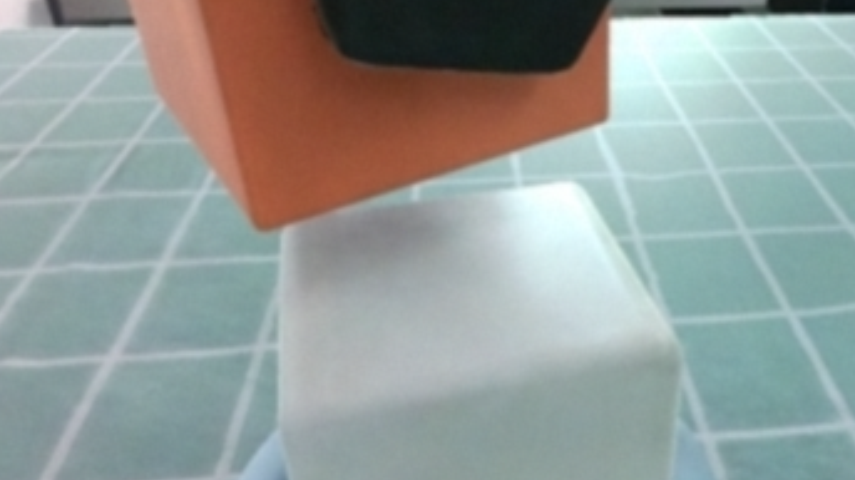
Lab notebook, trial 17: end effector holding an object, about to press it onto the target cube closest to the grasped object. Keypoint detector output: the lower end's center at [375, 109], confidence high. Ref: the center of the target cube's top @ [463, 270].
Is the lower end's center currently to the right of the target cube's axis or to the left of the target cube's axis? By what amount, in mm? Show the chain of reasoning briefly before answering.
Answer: Lower end at [375, 109], target cube at [463, 270]
Gap along the axis ≈ 10.8 mm
Pushed straight on, it lands at [385, 200]
Its miss has a component of 70.7 px to the left
Scale that way ≈ 9.9 px/mm
Offset = 70.7 / 9.9 = 7.1 mm
So: 7.1 mm left
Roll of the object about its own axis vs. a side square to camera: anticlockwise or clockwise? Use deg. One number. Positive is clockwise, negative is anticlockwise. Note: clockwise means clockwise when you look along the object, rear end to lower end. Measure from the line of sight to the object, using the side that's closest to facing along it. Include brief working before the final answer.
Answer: Across its lower end, its midline runs from [199, 156] to [519, 71]
Square to the camera, that would run from [194, 130] to [541, 90]
So it's rolled about 21° anticlockwise
So: -21
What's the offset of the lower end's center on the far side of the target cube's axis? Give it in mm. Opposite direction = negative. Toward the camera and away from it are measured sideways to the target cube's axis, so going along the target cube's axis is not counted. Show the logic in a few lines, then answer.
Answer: Lower end at [375, 109], target cube at [463, 270]
Gap along the axis ≈ 10.8 mm
Pushed straight on, it lands at [385, 200]
Its miss has a component of 76.3 px further from the camera
Scale that way ≈ 5.1 px/mm
Offset = 76.3 / 5.1 = 15.0 mm
So: 15.0
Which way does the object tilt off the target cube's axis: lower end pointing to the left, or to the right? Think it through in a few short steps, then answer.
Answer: Lower end at [375, 109]
10 mm back along its center line: [362, 15]
If it were straight, that would be at [365, 15]
The difference has a component of 3.4 px to the left
At about 10.57 px/mm, that's 3.4 / 10.57 = 0.3 mm
Its rear end leans asin(0.3 / 10) = 2° that way, so its lower end points to the right
So: right
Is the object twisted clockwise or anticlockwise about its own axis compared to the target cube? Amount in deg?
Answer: 19° anticlockwise
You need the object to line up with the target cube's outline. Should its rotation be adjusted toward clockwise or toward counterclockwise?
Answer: It should be adjusted toward clockwise.
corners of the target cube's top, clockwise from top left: [282, 209], [580, 172], [689, 345], [278, 423]
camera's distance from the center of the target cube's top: 8.2 cm
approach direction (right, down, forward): [-0.03, 0.87, 0.49]
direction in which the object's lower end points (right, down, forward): [0.00, 0.87, 0.50]
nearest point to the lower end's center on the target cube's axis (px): [457, 170]
